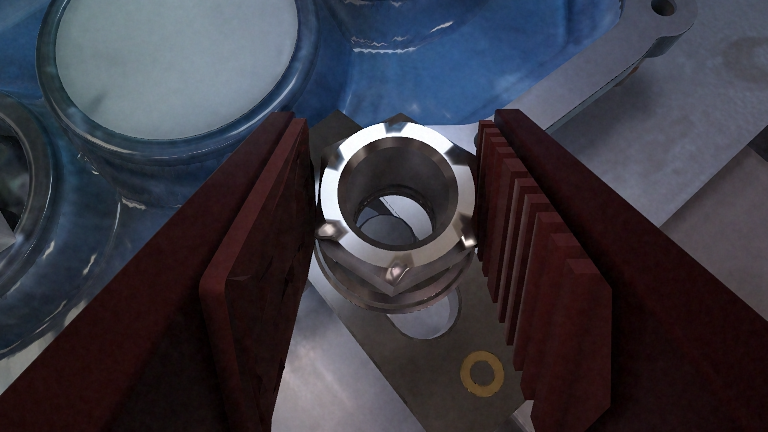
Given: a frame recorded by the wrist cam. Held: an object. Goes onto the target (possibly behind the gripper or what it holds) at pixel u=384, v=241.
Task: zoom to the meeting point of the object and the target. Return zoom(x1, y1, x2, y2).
zoom(260, 110, 530, 380)
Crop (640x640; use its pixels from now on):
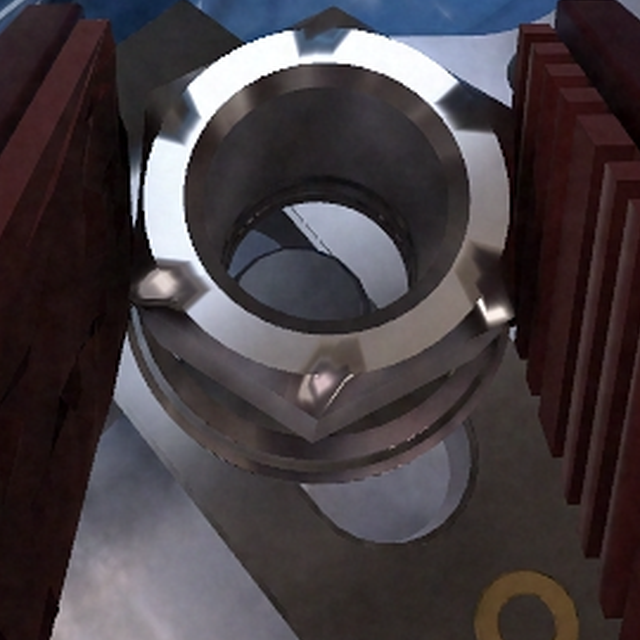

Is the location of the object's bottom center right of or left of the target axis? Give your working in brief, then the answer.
Bottom at (317, 289), target at (295, 312)
Gap along the axis ≈ 12.6 mm
Pushed straight on, it lands at (315, 321)
Its miss has a component of 20.4 px right
Scale that way ≈ 10.52 px/mm
Offset = 20.4 / 10.52 = 1.9 mm
=> Right

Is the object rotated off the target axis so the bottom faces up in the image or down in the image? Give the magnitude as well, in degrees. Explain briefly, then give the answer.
Bottom at (317, 289)
20 mm back along its center line: (324, 218)
If it were straight, that would be at (320, 213)
The difference has a component of 4.2 px down in the image
At about 14.55 px/mm, that's 4.2 / 14.55 = 0.3 mm
Its upper end leans asin(0.3 / 20) = 1° that way, so its bottom points up in the image
=> Up, 1°

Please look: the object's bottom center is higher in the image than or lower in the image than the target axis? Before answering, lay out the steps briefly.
Bottom at (317, 289), target at (295, 312)
Gap along the axis ≈ 12.6 mm
Pushed straight on, it lands at (315, 321)
Its miss has a component of 9.4 px down in the image
Scale that way ≈ 10.28 px/mm
Offset = 9.4 / 10.28 = 0.9 mm
=> Lower

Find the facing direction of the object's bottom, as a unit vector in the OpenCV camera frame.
[0.00, 0.27, 0.96]
